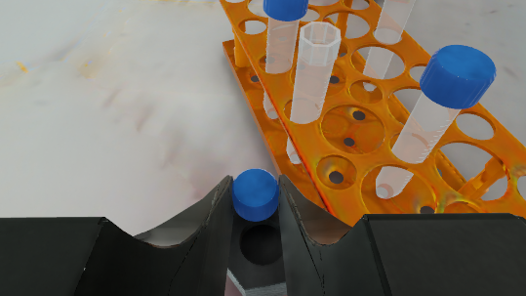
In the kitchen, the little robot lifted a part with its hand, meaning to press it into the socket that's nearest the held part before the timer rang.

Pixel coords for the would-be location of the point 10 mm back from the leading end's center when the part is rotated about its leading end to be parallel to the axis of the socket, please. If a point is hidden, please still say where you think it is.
(255, 189)

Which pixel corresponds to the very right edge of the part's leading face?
(278, 198)

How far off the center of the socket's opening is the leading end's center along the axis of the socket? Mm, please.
15 mm

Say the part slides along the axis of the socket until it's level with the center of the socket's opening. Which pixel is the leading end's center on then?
(256, 212)

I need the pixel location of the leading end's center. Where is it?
(255, 199)

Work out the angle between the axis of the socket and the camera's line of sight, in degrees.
19

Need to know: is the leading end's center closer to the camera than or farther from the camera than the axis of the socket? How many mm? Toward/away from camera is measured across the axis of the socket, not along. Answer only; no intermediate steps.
15 mm farther

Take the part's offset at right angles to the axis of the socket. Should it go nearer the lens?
Yes

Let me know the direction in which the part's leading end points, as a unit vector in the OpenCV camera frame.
[0.01, 0.59, 0.80]

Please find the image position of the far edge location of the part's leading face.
(254, 179)

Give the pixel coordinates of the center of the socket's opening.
(262, 241)

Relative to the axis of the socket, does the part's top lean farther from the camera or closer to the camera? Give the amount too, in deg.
0 deg
